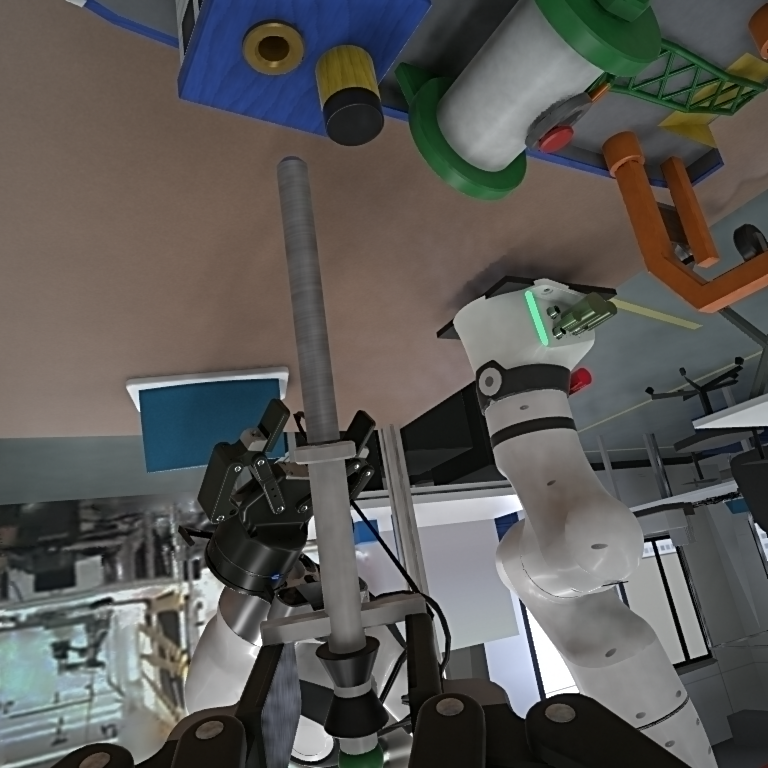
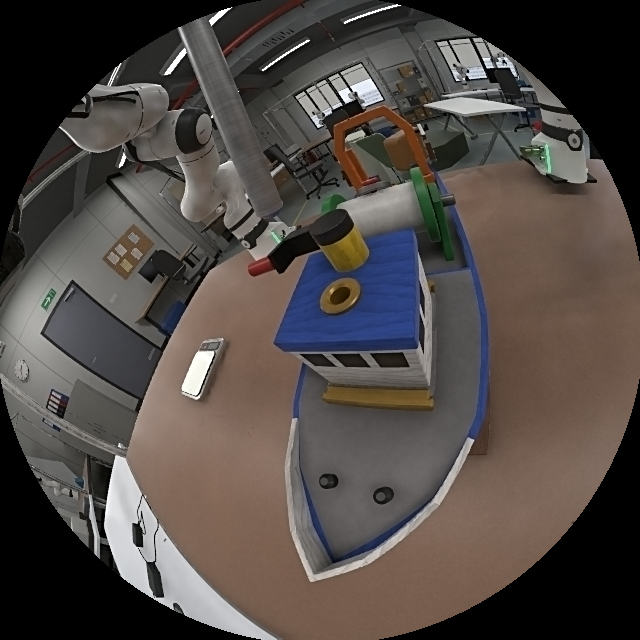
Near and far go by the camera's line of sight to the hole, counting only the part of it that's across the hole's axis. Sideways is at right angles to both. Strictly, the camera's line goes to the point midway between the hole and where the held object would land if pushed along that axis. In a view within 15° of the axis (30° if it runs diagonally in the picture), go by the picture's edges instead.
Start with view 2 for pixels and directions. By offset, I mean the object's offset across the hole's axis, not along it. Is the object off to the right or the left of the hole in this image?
The left
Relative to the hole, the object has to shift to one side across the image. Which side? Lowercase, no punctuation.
right
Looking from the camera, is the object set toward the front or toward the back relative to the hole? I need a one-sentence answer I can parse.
It is set toward the back.
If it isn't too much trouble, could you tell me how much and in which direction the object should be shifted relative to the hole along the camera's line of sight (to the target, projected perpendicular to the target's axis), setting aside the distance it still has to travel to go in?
0.6 mm toward the camera
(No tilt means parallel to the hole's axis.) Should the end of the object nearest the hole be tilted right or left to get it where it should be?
right
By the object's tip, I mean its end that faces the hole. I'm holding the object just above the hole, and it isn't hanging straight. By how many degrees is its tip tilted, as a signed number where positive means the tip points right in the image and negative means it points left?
-15°
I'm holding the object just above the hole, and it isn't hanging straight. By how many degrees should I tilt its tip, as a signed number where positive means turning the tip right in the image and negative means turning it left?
15°
